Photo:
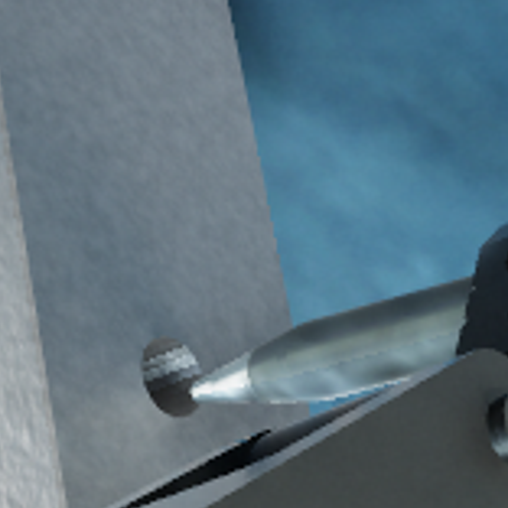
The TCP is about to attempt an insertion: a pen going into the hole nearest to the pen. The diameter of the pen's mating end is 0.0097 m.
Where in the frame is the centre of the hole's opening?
(172, 377)
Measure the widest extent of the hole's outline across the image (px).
85 px
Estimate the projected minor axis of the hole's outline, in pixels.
57 px
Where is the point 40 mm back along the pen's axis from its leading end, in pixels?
(440, 327)
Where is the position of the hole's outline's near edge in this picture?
(145, 387)
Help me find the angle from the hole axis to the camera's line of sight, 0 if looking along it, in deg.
50°
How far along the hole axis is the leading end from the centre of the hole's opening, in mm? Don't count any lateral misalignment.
1.3 mm
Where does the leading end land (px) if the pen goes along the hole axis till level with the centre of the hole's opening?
(191, 395)
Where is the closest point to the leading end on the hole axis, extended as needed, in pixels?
(180, 373)
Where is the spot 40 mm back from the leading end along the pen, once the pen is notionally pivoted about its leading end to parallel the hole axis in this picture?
(457, 295)
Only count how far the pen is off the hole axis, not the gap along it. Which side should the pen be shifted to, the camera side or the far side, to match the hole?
The camera side, 2.1 mm.
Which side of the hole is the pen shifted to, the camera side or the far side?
The far side, 2.1 mm.
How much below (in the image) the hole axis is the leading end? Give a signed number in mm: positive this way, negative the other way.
3.0
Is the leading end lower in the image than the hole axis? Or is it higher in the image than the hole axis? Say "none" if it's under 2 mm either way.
lower
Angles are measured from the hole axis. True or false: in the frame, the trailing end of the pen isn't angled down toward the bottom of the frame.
False
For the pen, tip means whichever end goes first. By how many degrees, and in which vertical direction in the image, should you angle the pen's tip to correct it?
4° down
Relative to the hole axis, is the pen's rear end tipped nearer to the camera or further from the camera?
nearer
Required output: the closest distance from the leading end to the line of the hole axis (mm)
3.7 mm
